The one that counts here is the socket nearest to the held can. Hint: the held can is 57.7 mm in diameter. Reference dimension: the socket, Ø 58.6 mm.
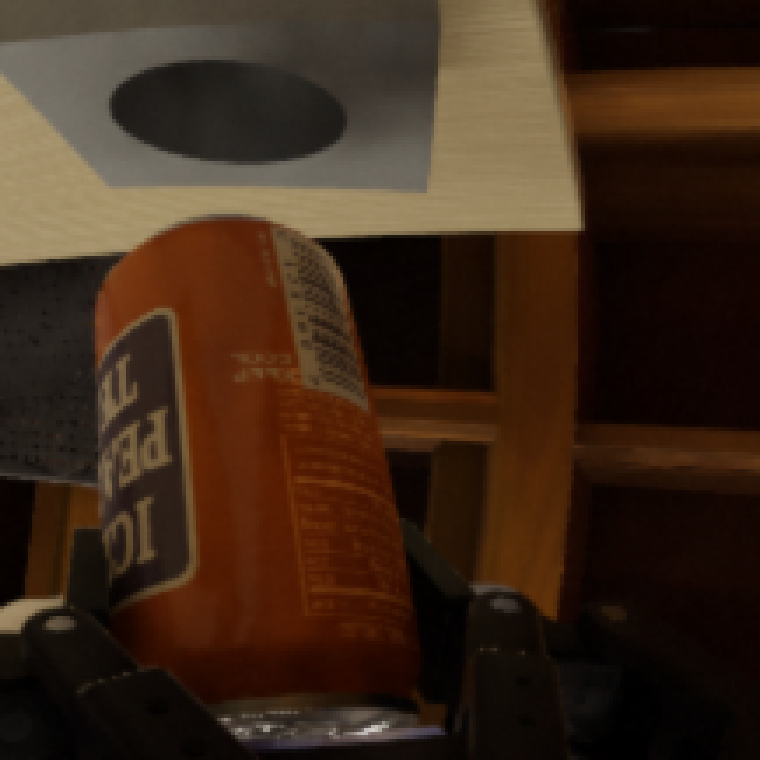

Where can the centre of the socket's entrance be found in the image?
(227, 117)
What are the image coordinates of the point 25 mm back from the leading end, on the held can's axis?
(229, 369)
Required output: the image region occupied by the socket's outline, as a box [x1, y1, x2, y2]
[109, 59, 346, 163]
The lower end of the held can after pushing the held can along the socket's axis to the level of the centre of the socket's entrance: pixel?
(227, 119)
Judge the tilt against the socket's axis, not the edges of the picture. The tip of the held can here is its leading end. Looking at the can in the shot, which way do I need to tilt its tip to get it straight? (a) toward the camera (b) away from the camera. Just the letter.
a
